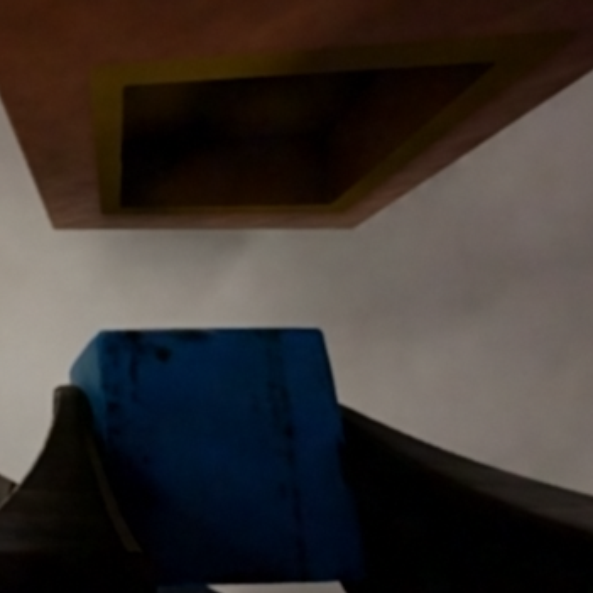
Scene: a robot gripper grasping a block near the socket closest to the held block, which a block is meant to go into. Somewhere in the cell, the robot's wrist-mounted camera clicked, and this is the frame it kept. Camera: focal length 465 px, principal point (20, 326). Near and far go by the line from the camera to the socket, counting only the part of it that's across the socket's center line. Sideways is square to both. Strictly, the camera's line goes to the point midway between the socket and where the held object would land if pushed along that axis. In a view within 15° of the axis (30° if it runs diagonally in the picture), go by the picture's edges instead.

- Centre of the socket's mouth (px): (248, 157)
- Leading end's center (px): (172, 350)
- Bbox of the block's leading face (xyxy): [68, 324, 326, 367]
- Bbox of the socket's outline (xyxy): [119, 61, 500, 207]
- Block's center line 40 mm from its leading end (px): (189, 511)
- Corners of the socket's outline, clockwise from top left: (122, 85), (500, 61), (330, 204), (119, 207)
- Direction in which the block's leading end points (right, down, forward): [-0.02, -0.97, 0.25]
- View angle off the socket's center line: 64°
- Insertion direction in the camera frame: [0.06, -0.99, 0.12]
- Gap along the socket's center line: 39 mm
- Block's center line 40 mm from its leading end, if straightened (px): (168, 506)
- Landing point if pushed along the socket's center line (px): (176, 208)
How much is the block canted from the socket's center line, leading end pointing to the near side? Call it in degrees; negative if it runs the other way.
-6
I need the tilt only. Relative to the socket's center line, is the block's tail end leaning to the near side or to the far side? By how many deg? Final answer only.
Near side, 6°
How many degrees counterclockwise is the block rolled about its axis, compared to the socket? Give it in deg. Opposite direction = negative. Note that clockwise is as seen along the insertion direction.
-12
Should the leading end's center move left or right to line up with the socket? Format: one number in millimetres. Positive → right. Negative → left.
16
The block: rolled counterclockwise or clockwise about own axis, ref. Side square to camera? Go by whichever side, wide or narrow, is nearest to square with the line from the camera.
Clockwise
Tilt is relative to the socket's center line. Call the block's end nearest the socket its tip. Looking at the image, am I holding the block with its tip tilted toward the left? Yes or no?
Yes
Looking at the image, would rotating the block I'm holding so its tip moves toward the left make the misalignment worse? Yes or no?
Yes
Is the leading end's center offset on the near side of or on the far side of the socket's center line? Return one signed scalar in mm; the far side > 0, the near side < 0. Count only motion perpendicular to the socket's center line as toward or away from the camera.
26
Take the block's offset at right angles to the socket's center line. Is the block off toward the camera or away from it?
away
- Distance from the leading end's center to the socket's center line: 30 mm
